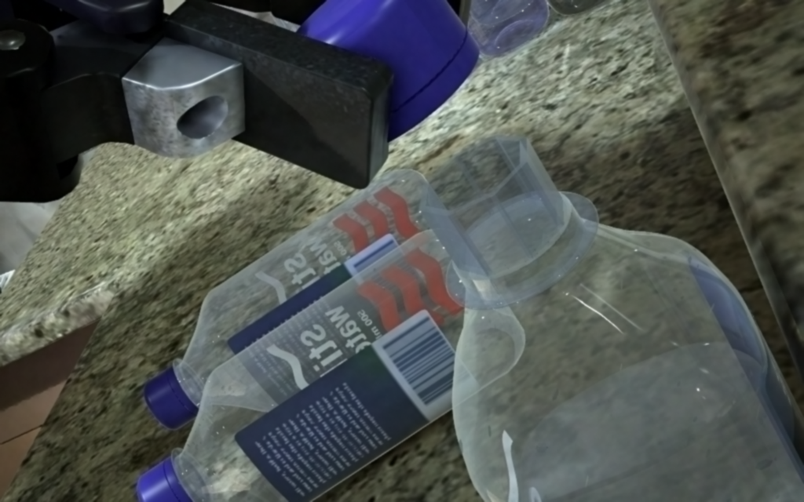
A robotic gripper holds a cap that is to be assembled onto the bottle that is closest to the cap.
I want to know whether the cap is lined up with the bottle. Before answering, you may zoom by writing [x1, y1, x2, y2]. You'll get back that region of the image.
[290, 0, 650, 360]
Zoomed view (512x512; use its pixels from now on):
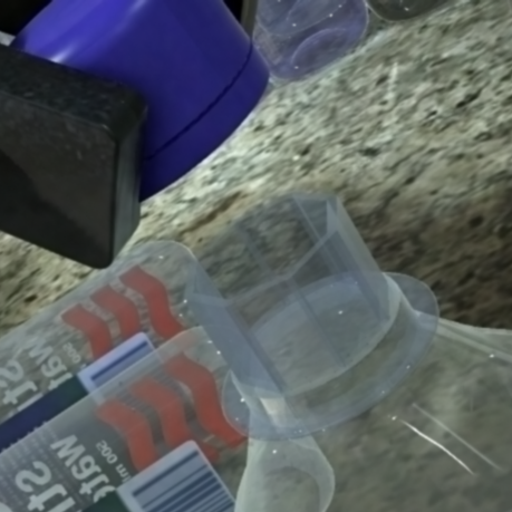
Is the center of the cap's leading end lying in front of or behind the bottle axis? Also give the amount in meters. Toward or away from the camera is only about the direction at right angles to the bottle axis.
behind, 0.0008 m
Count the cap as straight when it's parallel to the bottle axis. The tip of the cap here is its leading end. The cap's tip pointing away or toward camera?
toward
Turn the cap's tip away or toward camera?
away
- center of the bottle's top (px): (259, 247)
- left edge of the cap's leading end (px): (82, 209)
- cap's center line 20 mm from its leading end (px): (74, 9)
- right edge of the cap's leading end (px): (268, 64)
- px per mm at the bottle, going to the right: 7.7
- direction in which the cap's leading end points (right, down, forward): [0.60, 0.70, 0.39]
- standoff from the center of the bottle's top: 0.0187 m
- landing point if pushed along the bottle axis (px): (247, 251)
